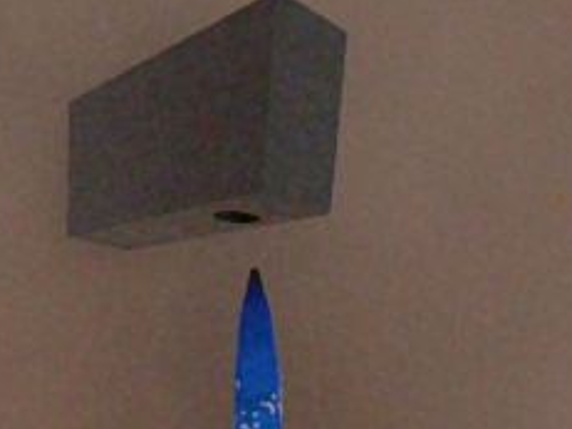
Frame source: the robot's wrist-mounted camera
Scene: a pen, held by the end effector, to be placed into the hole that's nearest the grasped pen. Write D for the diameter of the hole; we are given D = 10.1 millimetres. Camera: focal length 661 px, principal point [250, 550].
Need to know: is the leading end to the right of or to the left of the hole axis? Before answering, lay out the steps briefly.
Leading end at [254, 267], hole at [236, 217]
Gap along the axis ≈ 9.9 mm
Pushed straight in, it lands at [258, 217]
Its miss has a component of 21.5 px to the right
Scale that way ≈ 4.73 px/mm
Offset = 21.5 / 4.73 = 4.5 mm
So: right
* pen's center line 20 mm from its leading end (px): [256, 364]
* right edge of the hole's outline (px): [260, 219]
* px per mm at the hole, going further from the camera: 1.2
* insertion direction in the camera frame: [0.07, -0.97, -0.24]
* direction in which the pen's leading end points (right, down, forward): [-0.02, -0.97, -0.25]
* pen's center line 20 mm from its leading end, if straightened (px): [247, 364]
